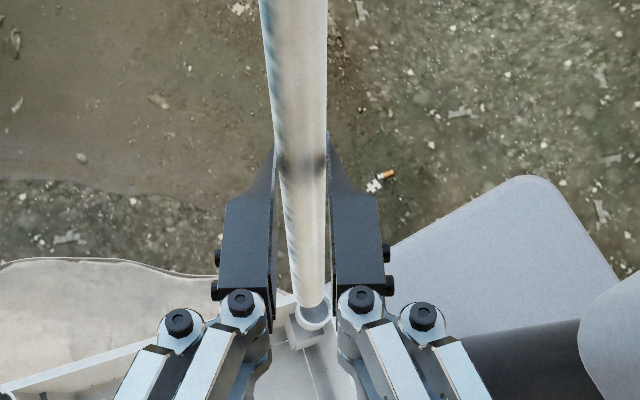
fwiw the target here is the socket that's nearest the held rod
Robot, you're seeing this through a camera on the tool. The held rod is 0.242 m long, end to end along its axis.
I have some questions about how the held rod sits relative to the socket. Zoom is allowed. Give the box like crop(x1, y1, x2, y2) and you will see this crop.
crop(250, 240, 350, 340)
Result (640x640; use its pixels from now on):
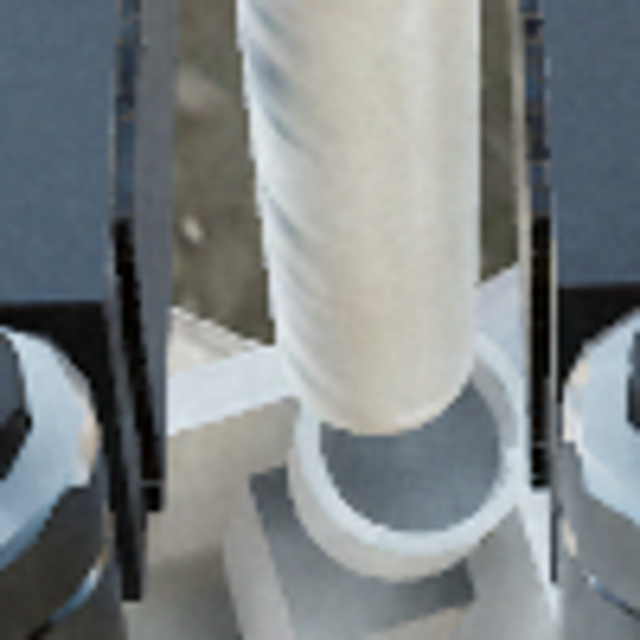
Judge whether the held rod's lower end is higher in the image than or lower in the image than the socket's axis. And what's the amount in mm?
Higher, 4.8 mm
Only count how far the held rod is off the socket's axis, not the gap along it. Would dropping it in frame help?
Yes
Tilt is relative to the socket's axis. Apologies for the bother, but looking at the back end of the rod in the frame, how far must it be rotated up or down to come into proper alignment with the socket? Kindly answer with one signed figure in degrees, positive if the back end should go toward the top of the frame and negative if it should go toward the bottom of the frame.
-13°
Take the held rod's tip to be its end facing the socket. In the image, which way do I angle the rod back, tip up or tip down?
Tip up
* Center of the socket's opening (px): [417, 435]
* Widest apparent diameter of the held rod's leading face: 200 px
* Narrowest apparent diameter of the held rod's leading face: 189 px
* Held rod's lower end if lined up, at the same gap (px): [433, 408]
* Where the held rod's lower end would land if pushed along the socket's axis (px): [365, 371]
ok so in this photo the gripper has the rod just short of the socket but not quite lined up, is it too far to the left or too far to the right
too far to the left
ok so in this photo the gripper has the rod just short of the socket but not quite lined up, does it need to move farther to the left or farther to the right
farther to the right
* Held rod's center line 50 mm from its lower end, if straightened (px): [414, 247]
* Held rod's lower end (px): [377, 341]
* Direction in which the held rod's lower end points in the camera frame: [0.00, 0.46, 0.89]
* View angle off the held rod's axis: 19°
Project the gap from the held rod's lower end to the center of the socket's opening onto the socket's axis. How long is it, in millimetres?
Hard to tell when looking along the axis: probably 0 to 29 mm. A look from the side would settle it.
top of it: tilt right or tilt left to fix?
right
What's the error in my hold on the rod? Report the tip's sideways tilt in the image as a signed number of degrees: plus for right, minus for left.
4°
